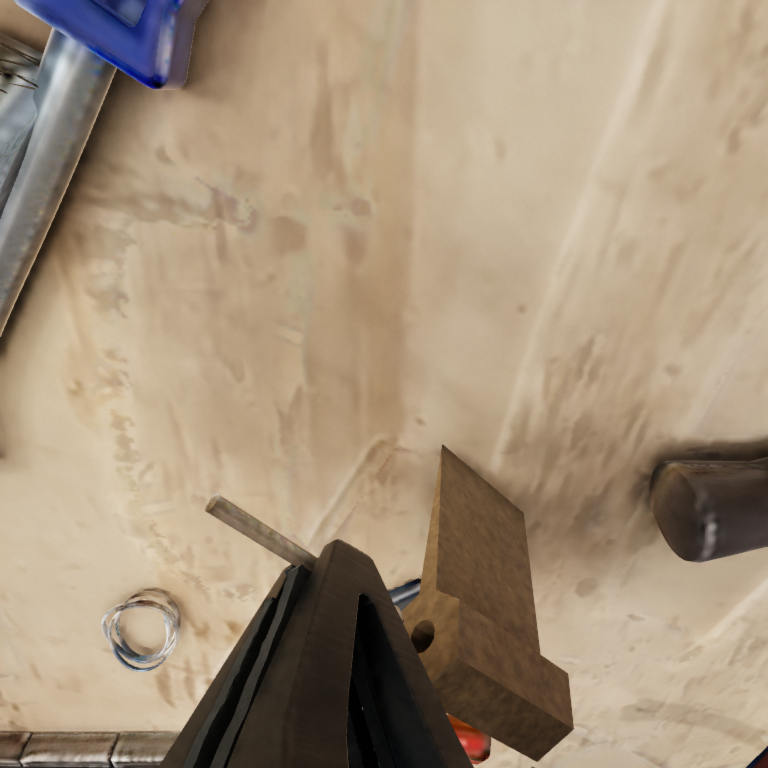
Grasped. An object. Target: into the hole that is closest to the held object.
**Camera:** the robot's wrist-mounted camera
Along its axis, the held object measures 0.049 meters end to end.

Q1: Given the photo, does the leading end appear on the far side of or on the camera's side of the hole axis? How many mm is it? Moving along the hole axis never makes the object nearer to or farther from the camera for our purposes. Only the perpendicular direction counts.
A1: camera's side, 9.2 mm

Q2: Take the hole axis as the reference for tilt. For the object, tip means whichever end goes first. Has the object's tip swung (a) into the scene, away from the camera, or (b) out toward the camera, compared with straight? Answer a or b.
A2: a

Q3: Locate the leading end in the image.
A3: (402,622)

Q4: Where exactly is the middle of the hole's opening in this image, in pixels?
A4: (422,636)

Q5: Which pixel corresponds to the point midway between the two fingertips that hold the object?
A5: (328,569)

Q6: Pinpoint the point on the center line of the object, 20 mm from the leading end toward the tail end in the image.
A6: (335,580)

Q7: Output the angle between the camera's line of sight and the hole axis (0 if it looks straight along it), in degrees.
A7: 49°

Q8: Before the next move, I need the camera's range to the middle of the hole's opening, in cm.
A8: 12.8 cm

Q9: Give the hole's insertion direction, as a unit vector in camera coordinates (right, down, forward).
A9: [0.70, 0.60, 0.38]

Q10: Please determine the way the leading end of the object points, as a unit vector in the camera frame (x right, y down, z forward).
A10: [0.64, 0.61, 0.47]

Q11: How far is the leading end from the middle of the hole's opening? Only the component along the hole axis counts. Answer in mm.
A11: 14.1 mm

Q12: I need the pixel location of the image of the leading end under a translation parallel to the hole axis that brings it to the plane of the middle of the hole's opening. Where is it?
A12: (447,650)

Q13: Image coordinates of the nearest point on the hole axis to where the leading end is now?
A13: (379,609)
